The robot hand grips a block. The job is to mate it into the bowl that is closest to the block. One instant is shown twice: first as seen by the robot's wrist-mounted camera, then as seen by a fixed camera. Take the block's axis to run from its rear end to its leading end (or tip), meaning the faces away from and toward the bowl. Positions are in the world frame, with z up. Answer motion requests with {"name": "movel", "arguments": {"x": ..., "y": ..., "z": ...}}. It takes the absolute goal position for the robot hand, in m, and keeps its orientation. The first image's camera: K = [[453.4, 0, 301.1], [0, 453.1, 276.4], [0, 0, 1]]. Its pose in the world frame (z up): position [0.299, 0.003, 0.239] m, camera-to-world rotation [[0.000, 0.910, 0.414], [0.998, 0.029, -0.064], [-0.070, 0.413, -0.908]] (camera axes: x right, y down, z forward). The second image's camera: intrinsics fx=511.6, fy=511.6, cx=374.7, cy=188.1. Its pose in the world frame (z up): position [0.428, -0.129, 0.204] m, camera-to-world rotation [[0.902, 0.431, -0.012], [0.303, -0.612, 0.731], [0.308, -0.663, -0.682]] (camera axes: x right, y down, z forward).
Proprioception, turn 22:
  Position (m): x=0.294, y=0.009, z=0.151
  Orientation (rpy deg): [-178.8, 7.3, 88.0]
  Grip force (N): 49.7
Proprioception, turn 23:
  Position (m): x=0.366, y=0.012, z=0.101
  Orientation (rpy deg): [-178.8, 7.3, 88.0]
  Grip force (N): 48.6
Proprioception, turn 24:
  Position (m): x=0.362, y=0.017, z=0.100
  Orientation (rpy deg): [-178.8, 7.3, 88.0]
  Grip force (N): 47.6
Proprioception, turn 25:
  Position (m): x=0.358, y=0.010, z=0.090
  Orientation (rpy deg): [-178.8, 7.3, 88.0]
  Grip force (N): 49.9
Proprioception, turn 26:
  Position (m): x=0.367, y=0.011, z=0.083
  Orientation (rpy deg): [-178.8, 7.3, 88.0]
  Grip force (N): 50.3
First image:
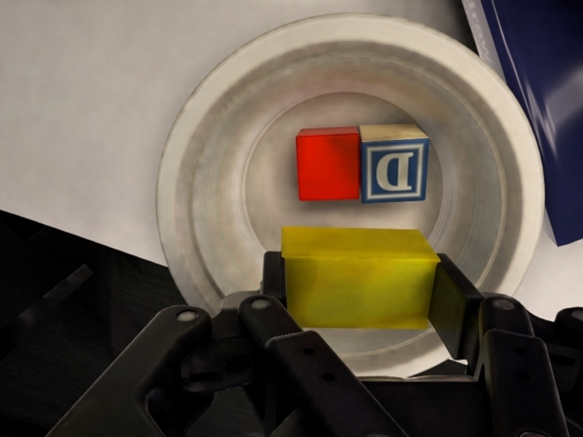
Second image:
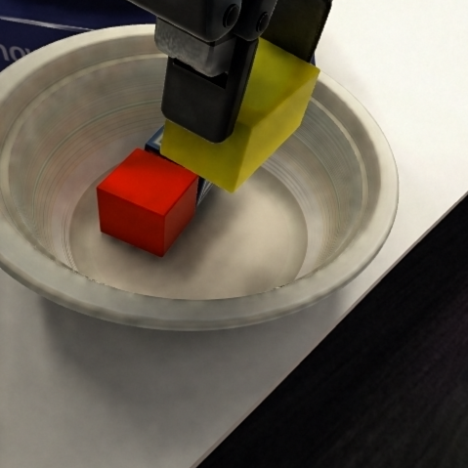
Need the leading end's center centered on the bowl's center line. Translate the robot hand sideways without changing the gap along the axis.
{"name": "movel", "arguments": {"x": 0.356, "y": 0.009, "z": 0.083}}
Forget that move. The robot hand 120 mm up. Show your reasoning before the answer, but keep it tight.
Now at x=0.367, y=0.011, z=0.083
Move by x=0.000, y=0.000, z=0.120
x: 0.367 + 0.000 = 0.367
y: 0.011 + 0.000 = 0.011
z: 0.083 + 0.120 = 0.203
Answer: {"name": "movel", "arguments": {"x": 0.367, "y": 0.011, "z": 0.203}}
